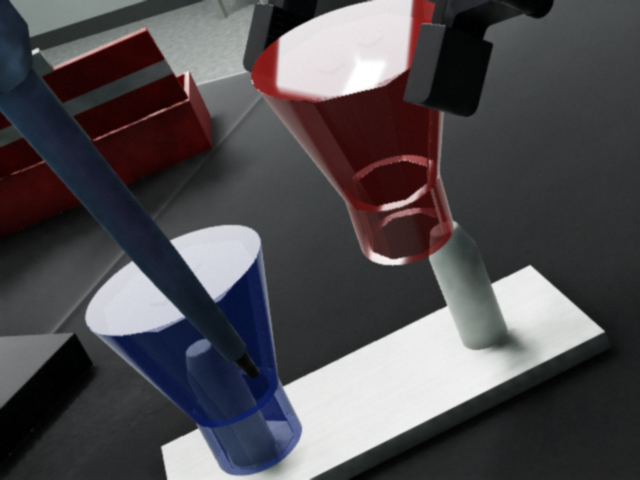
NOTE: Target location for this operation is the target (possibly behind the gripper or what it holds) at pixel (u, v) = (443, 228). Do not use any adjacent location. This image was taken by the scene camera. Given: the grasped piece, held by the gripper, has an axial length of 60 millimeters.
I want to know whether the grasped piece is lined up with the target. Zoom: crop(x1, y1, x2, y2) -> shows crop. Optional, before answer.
crop(340, 130, 530, 320)
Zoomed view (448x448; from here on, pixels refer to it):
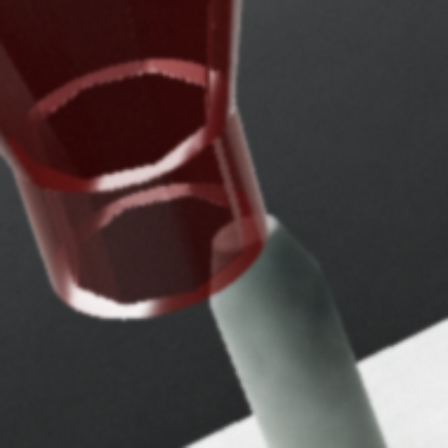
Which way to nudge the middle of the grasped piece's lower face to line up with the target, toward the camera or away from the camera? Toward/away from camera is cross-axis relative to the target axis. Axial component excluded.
away
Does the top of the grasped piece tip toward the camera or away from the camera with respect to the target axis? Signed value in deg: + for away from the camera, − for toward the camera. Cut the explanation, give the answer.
-8
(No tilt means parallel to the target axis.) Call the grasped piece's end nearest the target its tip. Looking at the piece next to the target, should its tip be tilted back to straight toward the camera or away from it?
Its tip should be tilted back toward the camera.
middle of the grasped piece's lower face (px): (158, 249)
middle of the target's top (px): (244, 231)
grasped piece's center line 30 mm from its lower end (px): (93, 38)
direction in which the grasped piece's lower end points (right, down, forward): [0.29, 0.79, 0.54]
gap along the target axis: 2.5 mm
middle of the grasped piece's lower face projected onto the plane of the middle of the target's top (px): (165, 267)
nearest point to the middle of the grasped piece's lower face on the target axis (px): (237, 213)
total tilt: 9°
